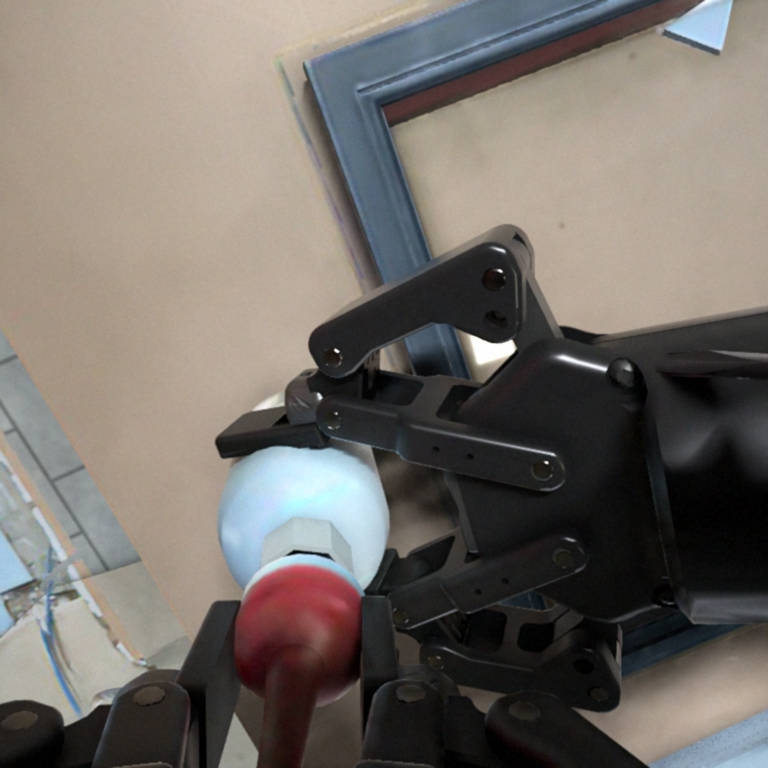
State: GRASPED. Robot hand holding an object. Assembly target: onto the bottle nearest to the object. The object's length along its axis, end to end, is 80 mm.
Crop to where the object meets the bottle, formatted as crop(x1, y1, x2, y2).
crop(140, 408, 500, 768)
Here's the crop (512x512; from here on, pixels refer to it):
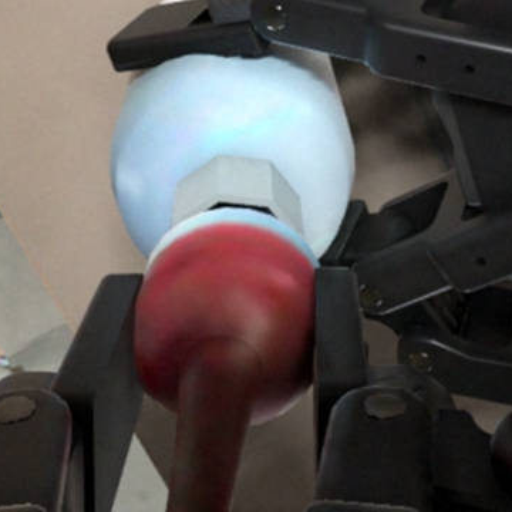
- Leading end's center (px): [234, 288]
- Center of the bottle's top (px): [234, 257]
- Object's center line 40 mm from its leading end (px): [209, 449]
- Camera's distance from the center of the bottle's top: 17.9 cm
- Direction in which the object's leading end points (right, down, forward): [-0.04, -0.19, 0.98]
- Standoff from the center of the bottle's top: 6 mm
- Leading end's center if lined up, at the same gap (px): [234, 278]
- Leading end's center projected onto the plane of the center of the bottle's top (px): [234, 267]
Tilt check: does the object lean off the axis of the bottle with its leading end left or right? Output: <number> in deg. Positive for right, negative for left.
4.6
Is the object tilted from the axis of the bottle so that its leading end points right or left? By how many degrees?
Right, 4.6 deg
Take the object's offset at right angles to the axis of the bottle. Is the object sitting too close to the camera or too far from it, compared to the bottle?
Too far
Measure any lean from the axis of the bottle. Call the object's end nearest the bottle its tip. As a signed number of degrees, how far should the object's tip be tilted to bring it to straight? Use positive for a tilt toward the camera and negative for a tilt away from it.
+4.5°
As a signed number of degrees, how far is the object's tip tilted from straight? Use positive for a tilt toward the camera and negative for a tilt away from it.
-4.5°
